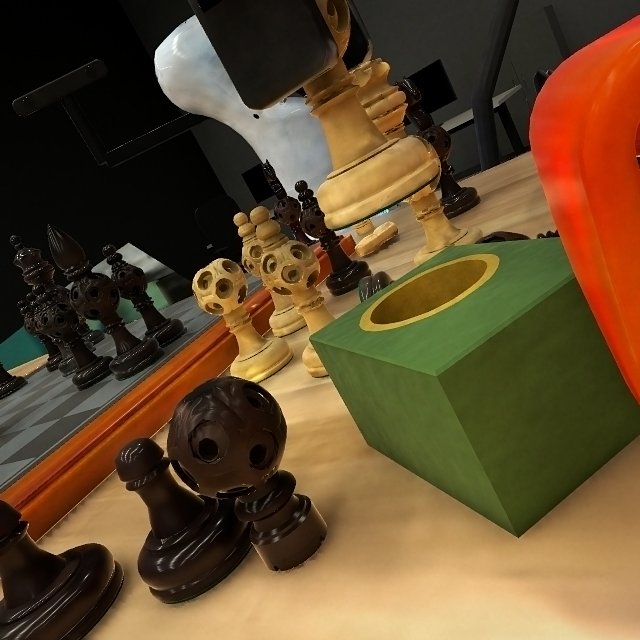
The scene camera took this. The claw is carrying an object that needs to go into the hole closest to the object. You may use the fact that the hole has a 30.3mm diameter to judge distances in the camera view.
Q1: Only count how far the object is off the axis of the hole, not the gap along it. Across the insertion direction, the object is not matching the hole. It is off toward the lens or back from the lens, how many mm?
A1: Back from the lens, 3.8 mm.
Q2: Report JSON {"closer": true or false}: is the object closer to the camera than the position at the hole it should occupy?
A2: {"closer": false}
